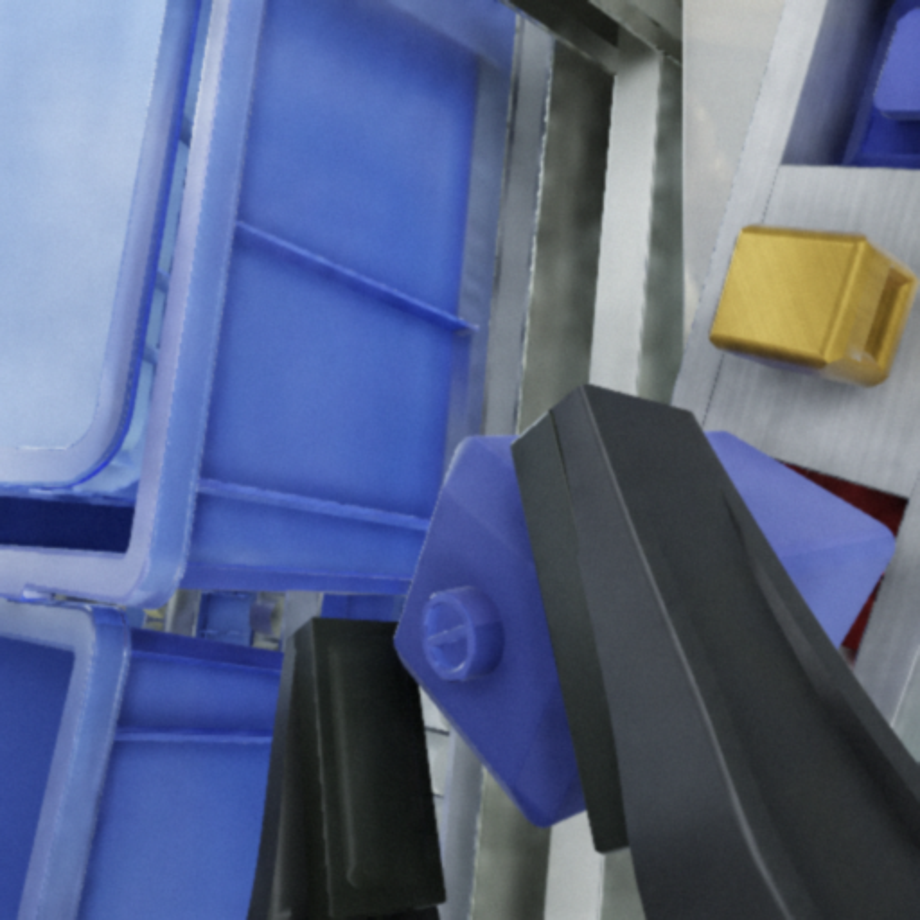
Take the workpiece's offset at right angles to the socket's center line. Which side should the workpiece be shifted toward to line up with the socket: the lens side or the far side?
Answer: the far side

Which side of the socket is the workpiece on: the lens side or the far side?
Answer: the lens side

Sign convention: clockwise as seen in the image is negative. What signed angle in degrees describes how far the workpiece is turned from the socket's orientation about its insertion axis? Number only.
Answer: -13

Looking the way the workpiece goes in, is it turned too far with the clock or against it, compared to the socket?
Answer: With it

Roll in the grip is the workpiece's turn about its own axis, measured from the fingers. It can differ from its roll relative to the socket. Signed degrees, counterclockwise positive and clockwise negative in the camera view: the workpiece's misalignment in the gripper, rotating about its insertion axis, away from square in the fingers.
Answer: 32°

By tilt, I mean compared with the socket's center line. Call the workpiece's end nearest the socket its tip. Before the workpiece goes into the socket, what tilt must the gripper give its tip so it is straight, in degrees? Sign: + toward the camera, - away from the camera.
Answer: -7°

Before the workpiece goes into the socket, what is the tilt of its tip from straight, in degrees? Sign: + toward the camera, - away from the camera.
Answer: +7°

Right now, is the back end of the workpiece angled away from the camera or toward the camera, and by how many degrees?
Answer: Away from the camera, 7 degrees

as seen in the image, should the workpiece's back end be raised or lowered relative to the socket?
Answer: it should be raised.
